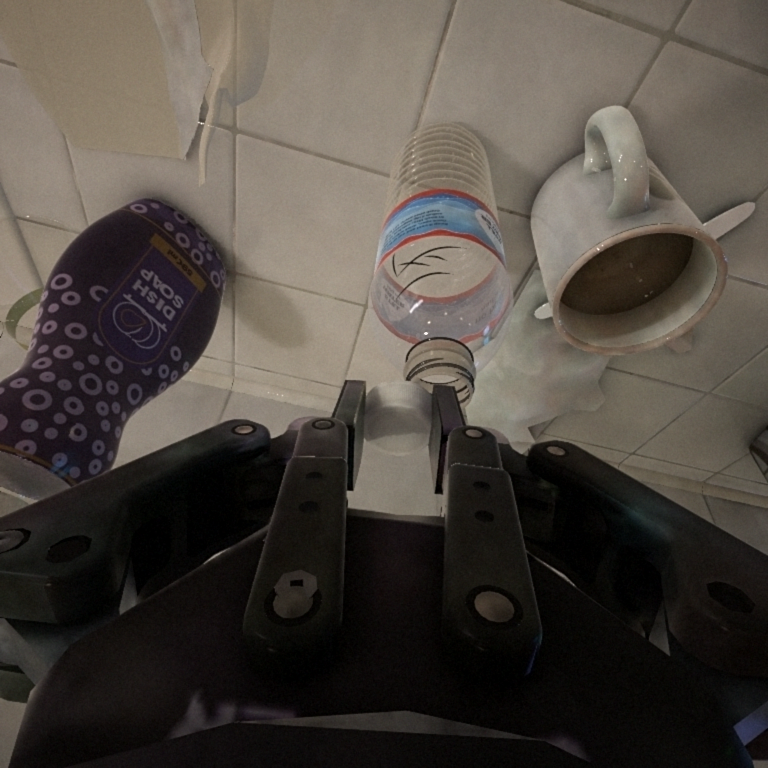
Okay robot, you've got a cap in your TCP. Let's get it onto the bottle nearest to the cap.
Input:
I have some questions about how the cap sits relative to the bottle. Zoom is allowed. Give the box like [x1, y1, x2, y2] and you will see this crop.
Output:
[280, 300, 490, 510]
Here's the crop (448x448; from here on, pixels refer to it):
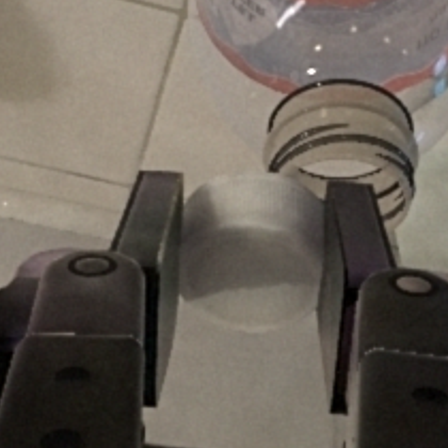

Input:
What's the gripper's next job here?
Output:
Tilt the cap's rear end 8° to the far side, pivoting on its leading end. Move the cap 14.3 mm right and 1.4 mm to the near side. Then push it straight on.

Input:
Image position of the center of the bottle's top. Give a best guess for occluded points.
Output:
[340, 204]

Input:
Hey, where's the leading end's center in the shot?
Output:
[255, 228]

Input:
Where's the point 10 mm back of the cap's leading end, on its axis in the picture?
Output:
[251, 270]

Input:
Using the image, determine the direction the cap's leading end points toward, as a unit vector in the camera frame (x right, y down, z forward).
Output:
[0.08, -0.65, 0.76]

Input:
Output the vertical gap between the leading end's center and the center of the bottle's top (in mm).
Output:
4.9 mm

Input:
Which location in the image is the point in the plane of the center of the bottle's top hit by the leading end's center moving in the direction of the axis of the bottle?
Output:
[256, 206]
